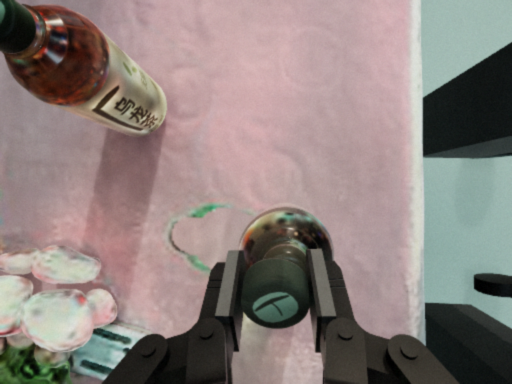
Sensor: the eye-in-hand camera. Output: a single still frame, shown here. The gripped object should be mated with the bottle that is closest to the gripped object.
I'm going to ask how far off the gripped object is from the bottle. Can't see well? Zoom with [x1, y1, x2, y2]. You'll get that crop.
[220, 220, 340, 340]
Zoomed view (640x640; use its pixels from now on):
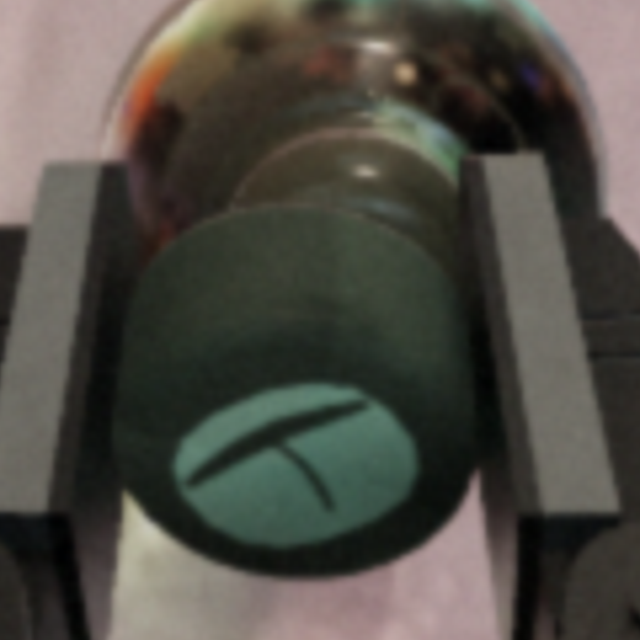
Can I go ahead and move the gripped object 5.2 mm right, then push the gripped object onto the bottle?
No. Swing the gripped object's back end 27.4° to the near side, pivoting on its leading end. Then make that move, and slide it straight on.
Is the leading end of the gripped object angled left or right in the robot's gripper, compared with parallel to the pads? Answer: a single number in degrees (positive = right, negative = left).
-0.2
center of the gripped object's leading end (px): (296, 326)
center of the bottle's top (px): (351, 285)
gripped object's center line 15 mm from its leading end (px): (297, 464)
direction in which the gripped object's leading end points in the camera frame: [0.05, -0.47, 0.88]
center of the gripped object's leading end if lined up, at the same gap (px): (356, 328)
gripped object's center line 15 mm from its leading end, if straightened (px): (296, 383)
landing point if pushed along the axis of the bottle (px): (296, 283)
